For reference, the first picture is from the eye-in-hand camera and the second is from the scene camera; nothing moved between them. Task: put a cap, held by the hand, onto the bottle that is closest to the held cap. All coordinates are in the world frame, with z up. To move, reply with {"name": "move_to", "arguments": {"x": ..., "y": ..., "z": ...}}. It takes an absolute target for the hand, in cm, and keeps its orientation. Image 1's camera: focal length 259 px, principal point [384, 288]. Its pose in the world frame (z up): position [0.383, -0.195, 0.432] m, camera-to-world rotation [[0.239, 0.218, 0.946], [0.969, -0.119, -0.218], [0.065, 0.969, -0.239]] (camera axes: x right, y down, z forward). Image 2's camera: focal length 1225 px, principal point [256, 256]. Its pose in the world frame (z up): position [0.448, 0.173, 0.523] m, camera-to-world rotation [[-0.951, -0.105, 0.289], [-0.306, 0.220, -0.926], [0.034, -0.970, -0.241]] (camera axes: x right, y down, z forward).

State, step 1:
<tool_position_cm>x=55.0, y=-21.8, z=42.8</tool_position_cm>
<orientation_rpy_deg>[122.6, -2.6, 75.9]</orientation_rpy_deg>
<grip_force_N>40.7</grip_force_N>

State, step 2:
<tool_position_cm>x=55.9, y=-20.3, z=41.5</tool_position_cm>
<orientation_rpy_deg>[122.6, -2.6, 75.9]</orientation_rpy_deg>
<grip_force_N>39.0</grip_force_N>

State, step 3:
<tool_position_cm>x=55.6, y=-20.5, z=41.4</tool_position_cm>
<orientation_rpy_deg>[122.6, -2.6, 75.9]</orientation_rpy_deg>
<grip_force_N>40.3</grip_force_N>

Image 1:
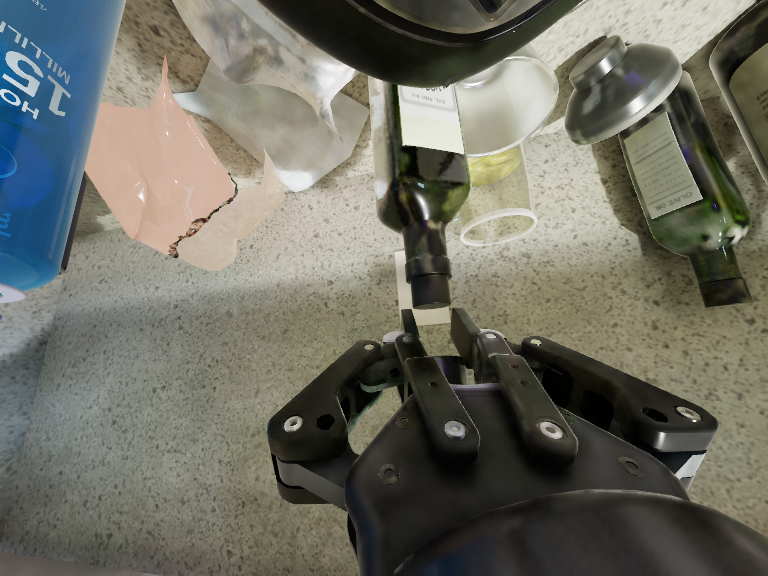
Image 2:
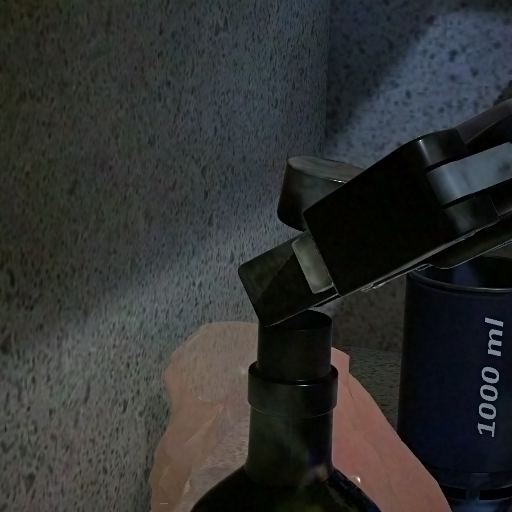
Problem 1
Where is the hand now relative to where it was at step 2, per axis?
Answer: x=-0.3, y=-0.2, z=-0.1
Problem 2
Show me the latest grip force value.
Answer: 40.3 N
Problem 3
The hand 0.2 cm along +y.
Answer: {"name": "move_to", "arguments": {"x": 55.6, "y": -20.3, "z": 41.4}}
